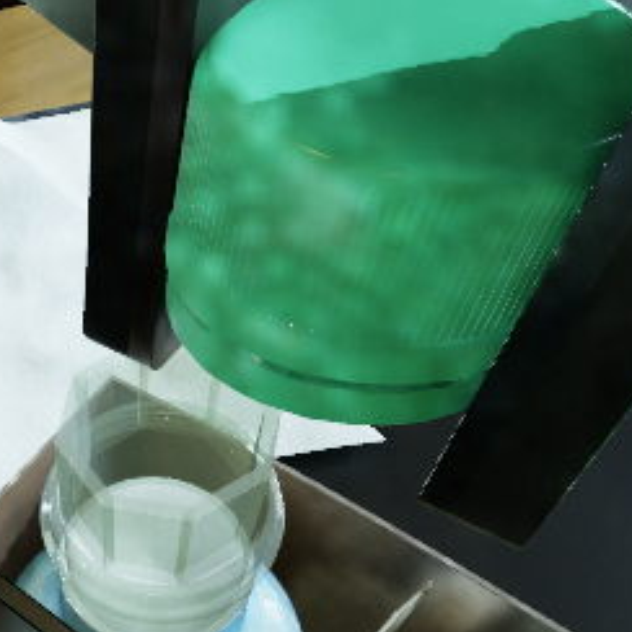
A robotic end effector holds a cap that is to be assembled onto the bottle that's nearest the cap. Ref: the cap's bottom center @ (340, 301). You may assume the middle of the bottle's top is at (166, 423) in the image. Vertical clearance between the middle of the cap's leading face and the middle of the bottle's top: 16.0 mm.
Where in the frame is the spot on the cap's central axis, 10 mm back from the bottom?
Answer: (381, 179)

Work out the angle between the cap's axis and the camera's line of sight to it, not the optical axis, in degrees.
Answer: 52

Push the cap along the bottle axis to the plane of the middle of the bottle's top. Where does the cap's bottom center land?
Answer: (300, 420)

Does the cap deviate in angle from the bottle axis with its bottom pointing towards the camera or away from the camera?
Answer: towards

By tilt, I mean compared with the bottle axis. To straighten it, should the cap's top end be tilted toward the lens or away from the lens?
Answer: Toward the lens, 10 degrees.
